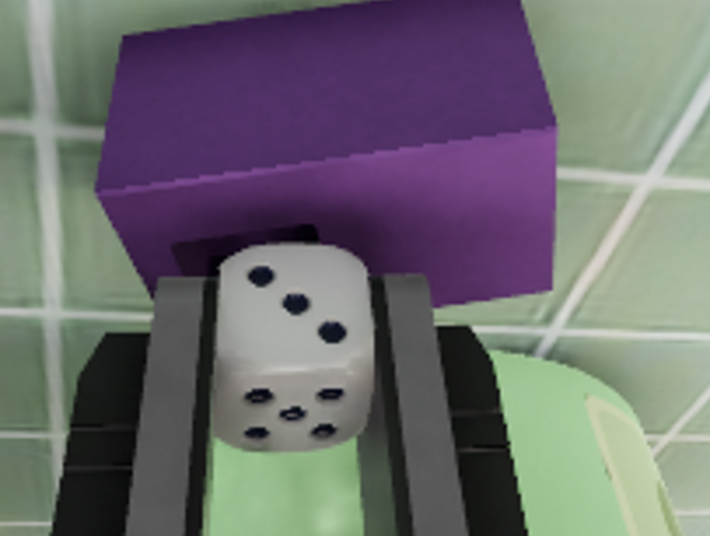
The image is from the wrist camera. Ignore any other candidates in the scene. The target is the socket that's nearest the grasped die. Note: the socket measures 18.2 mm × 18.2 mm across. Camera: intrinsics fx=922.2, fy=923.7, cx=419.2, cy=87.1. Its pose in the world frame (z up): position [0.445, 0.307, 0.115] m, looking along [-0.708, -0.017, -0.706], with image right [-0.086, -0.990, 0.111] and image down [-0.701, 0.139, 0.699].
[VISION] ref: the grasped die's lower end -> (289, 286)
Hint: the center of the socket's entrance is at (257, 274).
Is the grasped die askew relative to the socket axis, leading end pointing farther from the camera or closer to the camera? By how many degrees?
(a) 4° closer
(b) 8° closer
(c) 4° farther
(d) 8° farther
c
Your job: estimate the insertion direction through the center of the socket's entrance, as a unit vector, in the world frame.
[0.00, 0.00, -1.00]
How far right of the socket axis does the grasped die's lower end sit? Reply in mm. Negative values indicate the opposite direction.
+4.1
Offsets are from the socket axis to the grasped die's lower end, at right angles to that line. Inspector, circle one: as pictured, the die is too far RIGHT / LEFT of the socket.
Right
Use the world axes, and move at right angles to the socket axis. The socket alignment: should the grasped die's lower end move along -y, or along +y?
+y
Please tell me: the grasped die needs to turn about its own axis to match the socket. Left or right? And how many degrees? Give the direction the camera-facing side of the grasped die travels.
14° left
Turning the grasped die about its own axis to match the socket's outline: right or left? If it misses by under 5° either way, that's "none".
Left
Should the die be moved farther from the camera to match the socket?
Yes
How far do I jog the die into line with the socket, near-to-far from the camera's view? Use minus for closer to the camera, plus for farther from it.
+4.4 mm
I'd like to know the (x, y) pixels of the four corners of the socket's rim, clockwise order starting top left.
(167, 243), (315, 222), (337, 302), (204, 321)
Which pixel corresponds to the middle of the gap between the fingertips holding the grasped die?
(290, 370)
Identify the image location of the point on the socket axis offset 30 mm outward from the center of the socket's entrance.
(253, 511)
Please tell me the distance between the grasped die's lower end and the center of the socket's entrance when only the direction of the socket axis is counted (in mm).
4.8
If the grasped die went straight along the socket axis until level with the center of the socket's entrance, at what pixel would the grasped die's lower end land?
(289, 253)
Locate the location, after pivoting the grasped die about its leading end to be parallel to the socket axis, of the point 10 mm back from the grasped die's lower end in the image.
(290, 359)
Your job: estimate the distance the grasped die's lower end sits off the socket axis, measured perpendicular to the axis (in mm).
6.0
